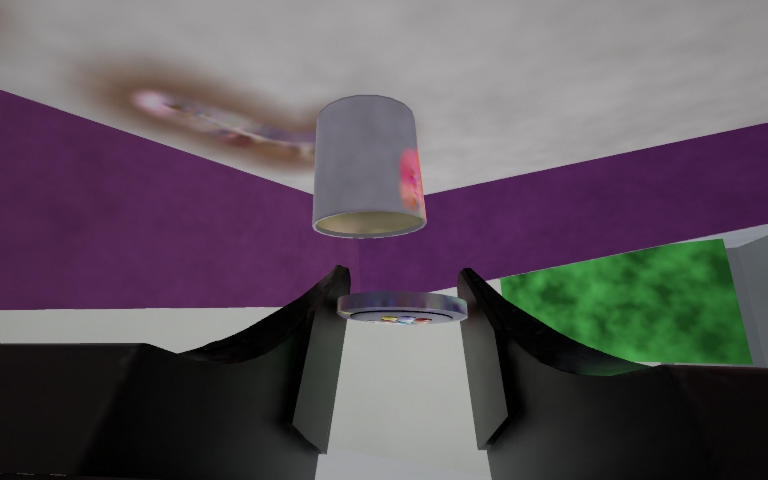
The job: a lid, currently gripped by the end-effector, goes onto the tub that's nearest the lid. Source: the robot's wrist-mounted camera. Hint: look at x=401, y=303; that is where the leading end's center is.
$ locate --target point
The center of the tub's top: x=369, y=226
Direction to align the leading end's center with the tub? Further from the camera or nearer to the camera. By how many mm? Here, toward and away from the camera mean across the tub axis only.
nearer, 0.1 mm
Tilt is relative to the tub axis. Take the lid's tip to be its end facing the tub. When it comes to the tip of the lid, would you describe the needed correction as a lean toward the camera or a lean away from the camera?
Toward
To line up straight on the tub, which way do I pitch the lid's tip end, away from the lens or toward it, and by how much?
Toward the lens, 8°
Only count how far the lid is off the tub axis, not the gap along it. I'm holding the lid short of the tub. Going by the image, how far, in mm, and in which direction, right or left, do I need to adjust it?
10.6 mm, left
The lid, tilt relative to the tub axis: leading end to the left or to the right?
right
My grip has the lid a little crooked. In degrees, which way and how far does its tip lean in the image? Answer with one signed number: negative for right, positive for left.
-4°
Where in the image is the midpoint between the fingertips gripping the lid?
x=401, y=265
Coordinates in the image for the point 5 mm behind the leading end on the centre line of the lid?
x=401, y=317
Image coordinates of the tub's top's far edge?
x=371, y=234
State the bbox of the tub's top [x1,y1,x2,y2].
[333, 217, 405, 234]
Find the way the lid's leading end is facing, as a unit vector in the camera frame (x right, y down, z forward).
[0.03, -0.94, 0.33]
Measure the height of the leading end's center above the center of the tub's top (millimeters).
29.9 mm
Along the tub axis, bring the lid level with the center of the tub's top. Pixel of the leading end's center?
x=397, y=225
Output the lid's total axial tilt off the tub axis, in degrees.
9°
